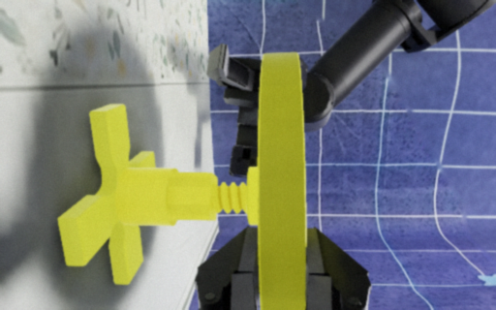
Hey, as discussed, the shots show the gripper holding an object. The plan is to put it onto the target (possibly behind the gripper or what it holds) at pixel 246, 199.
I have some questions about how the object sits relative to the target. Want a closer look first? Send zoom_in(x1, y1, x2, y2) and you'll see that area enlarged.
zoom_in(220, 150, 330, 260)
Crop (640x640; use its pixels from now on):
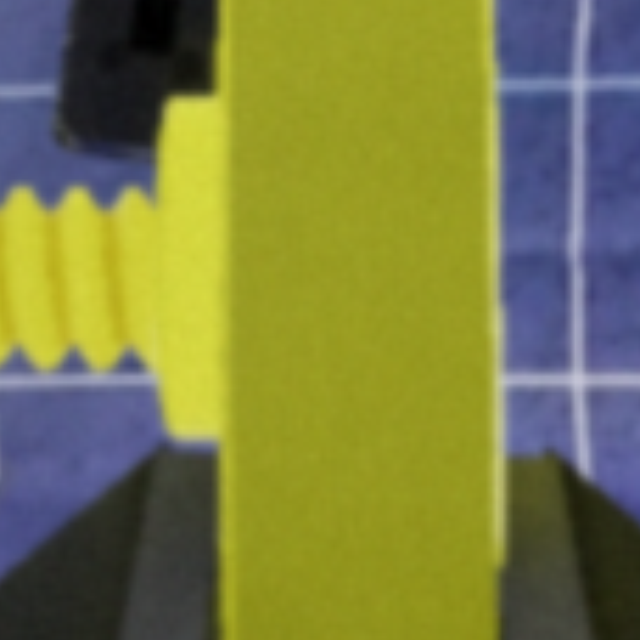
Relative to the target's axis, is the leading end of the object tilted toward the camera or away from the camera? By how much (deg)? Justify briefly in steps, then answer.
If it were straight, the object would be seen about 86° from end-on
It's seen about 85° from end-on
Its tail end leans 86 - 85 = 1° toward the camera, so its leading end points away from the camera
Answer: away, 1°
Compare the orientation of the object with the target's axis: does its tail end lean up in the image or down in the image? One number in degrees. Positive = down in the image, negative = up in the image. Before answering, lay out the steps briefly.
Leading end at [171, 265]
30 mm back along its center line: [417, 265]
If it were straight, that would be at [417, 269]
The difference has a component of 3.7 px up in the image
At about 8.37 px/mm, that's 3.7 / 8.37 = 0.4 mm
Its tail end leans asin(0.4 / 30) = 1° that way, so its leading end points down in the image
Answer: -1
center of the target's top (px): [156, 289]
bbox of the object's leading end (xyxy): [153, 96, 186, 437]
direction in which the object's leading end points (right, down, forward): [-1.00, 0.01, 0.10]
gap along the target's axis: 1.7 mm
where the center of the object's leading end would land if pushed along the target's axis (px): [157, 265]
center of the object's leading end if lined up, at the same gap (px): [169, 289]
